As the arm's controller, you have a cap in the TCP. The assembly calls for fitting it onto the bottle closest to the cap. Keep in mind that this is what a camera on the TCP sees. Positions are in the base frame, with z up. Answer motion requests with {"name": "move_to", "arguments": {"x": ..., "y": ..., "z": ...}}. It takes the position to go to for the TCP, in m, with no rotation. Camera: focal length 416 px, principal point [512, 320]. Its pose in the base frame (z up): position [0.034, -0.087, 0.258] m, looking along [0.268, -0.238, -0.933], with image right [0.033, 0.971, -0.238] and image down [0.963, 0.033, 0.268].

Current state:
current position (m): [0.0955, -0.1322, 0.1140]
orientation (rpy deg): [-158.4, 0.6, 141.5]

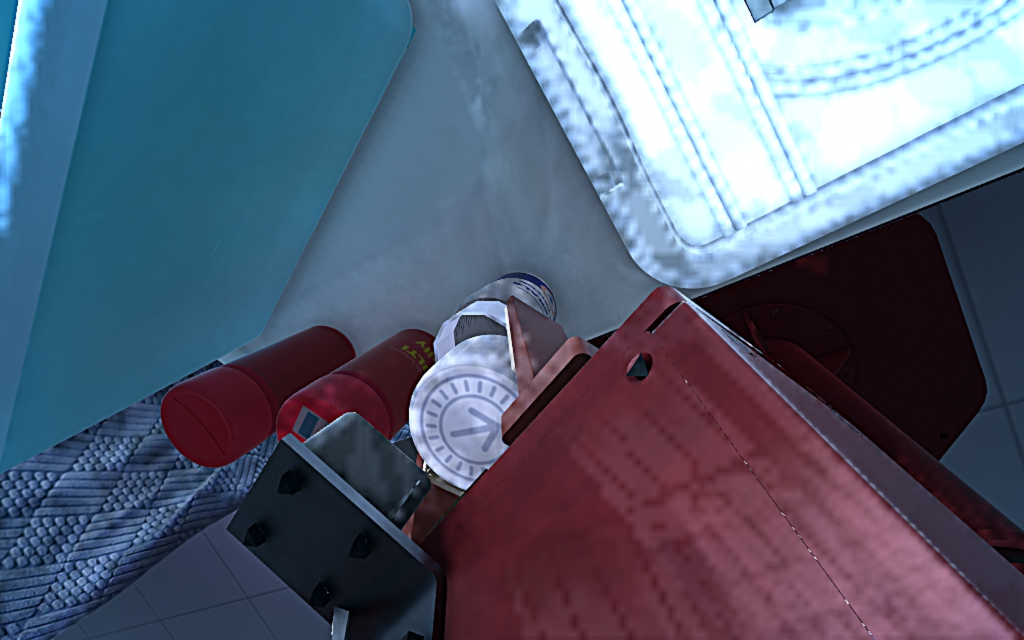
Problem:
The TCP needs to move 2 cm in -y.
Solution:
{"name": "move_to", "arguments": {"x": 0.0955, "y": -0.1522, "z": 0.1140}}
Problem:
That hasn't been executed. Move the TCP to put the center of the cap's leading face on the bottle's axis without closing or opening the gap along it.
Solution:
{"name": "move_to", "arguments": {"x": 0.0923, "y": -0.1496, "z": 0.1140}}
